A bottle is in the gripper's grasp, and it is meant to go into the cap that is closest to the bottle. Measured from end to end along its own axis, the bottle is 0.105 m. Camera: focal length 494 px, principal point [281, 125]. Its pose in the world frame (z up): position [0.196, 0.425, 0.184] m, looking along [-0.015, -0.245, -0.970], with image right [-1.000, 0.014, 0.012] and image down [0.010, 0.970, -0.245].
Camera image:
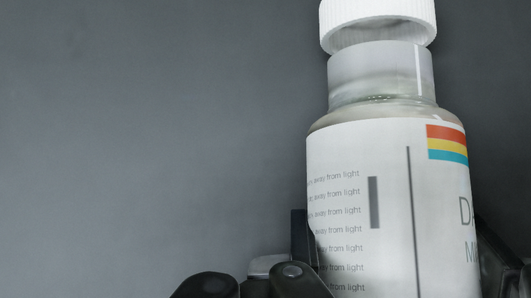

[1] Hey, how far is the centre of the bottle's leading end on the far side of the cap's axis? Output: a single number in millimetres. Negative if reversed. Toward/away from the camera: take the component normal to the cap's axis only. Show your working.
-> Leading end at [378, 62], cap at [377, 40]
Gap along the axis ≈ 8.6 mm
Pushed straight in, it lands at [376, 38]
Its miss has a component of 2.0 px closer to the camera
Scale that way ≈ 1.16 px/mm
Offset = 2.0 / 1.16 = 1.7 mm
Answer: -1.7

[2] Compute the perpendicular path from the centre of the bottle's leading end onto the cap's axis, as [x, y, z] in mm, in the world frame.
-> [-0.5, 0.0, -1.7]

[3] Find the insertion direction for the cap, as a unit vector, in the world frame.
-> [0.00, -1.00, 0.00]

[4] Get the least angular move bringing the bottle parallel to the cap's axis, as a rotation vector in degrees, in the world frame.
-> [-1, 0, 0]

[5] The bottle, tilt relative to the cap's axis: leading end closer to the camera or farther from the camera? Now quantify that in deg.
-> farther, 1 degree

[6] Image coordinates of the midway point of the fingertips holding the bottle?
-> [379, 232]

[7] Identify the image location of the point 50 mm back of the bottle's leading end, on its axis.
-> [387, 210]

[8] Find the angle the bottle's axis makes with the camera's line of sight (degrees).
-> 68 degrees

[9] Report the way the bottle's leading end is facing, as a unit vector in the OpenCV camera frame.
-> [-0.01, -0.96, 0.26]

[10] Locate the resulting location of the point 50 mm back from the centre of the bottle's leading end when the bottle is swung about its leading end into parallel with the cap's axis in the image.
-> [388, 210]
